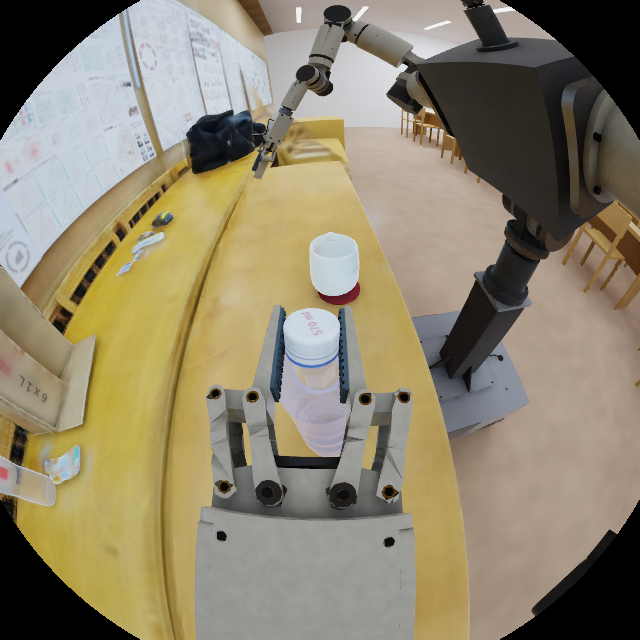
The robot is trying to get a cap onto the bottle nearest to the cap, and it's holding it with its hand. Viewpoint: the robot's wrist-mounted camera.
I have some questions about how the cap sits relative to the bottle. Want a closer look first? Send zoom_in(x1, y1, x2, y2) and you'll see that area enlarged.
zoom_in(240, 290, 350, 400)
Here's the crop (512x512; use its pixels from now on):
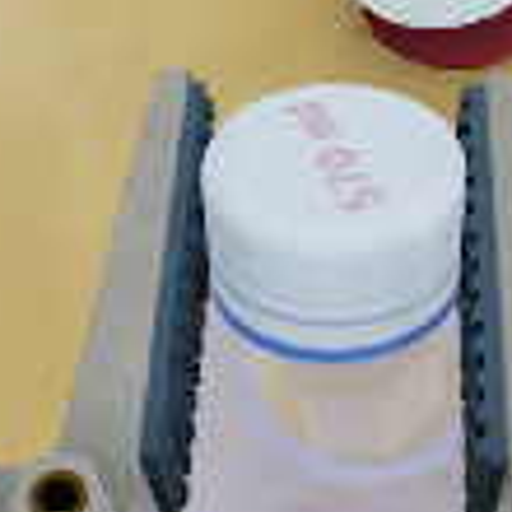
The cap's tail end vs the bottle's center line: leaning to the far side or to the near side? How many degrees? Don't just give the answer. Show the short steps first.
Leading end at [335, 275]
20 mm back along its center line: [333, 158]
If it were straight, that would be at [318, 188]
The difference has a component of 30.2 px to the far side
At about 6.47 px/mm, that's 30.2 / 6.47 = 4.7 mm
Its tail end leans asin(4.7 / 20) = 14° that way, so its leading end points to the near side
So: Far side, 14 degrees
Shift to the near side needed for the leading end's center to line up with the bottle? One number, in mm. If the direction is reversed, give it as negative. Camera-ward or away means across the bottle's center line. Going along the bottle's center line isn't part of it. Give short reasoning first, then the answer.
Leading end at [335, 275], bottle at [343, 319]
Gap along the axis ≈ 5.9 mm
Pushed straight on, it lands at [340, 297]
Its miss has a component of 22.2 px to the far side
Scale that way ≈ 6.19 px/mm
Offset = 22.2 / 6.19 = 3.6 mm
So: 3.6
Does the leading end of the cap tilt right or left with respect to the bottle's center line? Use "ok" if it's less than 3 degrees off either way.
Left
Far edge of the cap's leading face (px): [316, 197]
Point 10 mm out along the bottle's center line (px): [335, 282]
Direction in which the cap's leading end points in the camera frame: [-0.01, 0.80, 0.60]
